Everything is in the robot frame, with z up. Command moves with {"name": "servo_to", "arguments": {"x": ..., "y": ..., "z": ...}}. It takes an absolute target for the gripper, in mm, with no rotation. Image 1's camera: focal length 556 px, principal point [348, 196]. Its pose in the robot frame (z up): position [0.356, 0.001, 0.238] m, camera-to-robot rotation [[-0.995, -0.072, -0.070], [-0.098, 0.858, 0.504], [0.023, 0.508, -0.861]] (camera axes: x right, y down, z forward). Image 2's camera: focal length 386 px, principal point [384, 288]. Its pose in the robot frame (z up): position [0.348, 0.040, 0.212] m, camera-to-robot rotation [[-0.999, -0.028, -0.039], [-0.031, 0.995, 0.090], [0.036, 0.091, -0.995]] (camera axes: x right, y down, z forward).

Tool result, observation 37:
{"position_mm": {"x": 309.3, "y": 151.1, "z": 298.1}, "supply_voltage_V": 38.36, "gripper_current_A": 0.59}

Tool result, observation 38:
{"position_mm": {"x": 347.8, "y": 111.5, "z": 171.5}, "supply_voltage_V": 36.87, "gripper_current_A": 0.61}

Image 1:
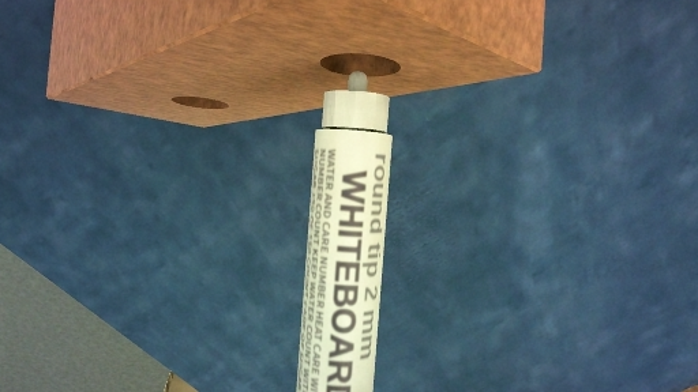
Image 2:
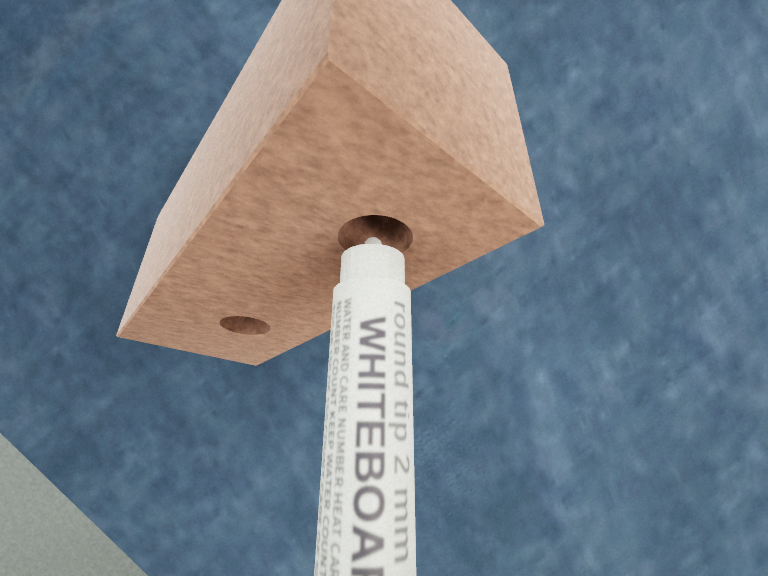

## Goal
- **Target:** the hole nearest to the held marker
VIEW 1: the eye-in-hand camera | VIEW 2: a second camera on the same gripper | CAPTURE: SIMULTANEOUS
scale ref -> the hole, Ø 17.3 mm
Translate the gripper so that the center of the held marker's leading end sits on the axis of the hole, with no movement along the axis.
{"name": "servo_to", "arguments": {"x": 347.3, "y": 113.1, "z": 169.1}}

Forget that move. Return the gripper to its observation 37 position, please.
{"name": "servo_to", "arguments": {"x": 309.3, "y": 151.1, "z": 298.1}}

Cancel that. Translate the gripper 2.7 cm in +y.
{"name": "servo_to", "arguments": {"x": 347.8, "y": 138.5, "z": 171.5}}
